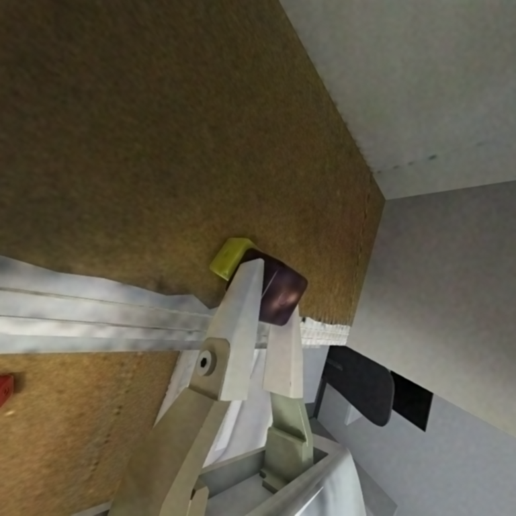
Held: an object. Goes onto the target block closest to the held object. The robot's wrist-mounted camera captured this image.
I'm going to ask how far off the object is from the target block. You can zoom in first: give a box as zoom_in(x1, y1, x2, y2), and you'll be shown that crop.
zoom_in(170, 190, 300, 320)
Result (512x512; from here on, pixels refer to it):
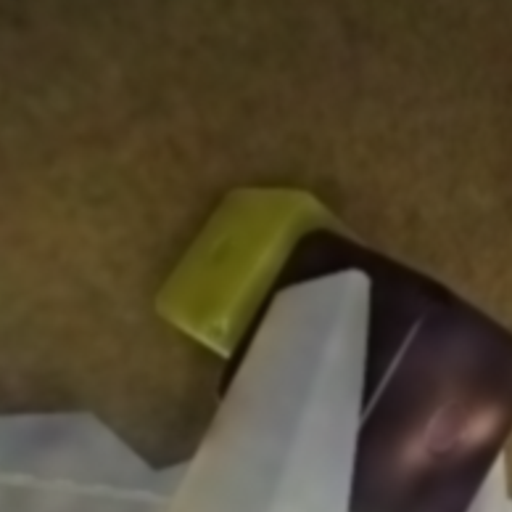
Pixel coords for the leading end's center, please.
(321, 336)
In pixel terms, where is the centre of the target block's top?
(319, 305)
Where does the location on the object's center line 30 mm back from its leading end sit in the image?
(423, 411)
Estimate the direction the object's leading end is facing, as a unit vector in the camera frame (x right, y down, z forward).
[-0.56, -0.30, 0.77]
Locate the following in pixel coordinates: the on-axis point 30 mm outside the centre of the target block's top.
(415, 332)
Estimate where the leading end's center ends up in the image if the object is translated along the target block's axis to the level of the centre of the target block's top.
(302, 330)
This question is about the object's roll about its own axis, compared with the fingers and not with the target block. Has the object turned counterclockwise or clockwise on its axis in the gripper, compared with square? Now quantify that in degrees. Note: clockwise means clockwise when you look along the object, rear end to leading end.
Counterclockwise, 8°
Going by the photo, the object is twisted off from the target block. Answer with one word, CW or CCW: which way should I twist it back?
CW
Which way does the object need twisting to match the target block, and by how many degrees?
Clockwise, 9°
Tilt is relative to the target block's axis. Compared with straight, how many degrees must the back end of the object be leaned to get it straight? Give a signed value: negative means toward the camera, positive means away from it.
-5°
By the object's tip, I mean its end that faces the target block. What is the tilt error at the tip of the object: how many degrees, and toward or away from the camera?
5° toward the camera
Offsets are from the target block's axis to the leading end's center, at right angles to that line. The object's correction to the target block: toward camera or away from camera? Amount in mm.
Away from camera, 2.1 mm.
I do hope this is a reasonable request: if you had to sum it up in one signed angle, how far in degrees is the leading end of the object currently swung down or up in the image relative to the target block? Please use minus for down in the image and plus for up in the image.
+11°
